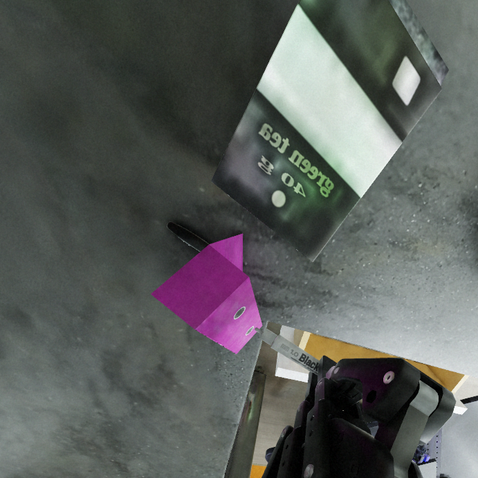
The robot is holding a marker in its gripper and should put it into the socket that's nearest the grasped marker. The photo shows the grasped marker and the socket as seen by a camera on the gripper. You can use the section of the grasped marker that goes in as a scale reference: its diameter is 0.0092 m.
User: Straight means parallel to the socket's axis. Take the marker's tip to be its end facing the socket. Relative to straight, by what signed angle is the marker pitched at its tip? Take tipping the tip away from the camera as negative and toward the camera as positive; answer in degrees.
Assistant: +9°

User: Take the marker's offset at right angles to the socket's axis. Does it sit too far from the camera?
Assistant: No.

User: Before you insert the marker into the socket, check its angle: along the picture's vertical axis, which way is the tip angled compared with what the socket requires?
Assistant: Down
